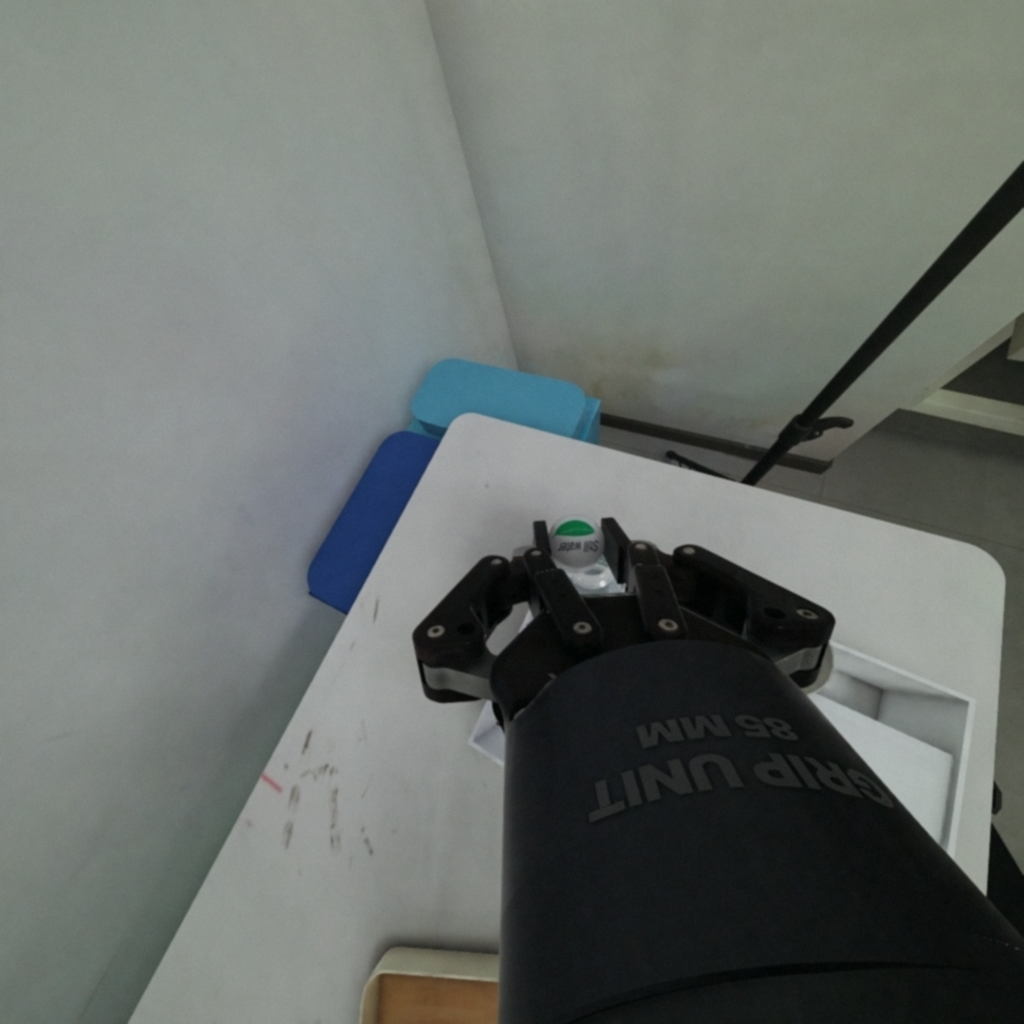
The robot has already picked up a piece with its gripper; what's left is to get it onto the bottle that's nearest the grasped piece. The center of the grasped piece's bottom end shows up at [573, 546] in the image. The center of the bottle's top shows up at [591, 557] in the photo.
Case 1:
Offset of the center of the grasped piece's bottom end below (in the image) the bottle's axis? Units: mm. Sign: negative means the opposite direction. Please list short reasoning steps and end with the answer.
Lower end at [573, 546], bottle at [591, 557]
Gap along the axis ≈ 4.9 mm
Pushed straight on, it lands at [573, 548]
Its miss has a component of 9.4 px up in the image
Scale that way ≈ 1.62 px/mm
Offset = 9.4 / 1.62 = 5.8 mm
=> -5.8
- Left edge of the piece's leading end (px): [546, 547]
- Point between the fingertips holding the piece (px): [573, 535]
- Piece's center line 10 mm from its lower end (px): [575, 542]
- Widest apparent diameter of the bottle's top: 44 px
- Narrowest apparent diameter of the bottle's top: 41 px
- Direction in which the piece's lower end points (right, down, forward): [0.05, 0.33, 0.94]
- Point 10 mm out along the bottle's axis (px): [591, 553]
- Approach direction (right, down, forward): [0.20, 0.35, 0.92]
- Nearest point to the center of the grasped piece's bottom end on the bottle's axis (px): [591, 555]
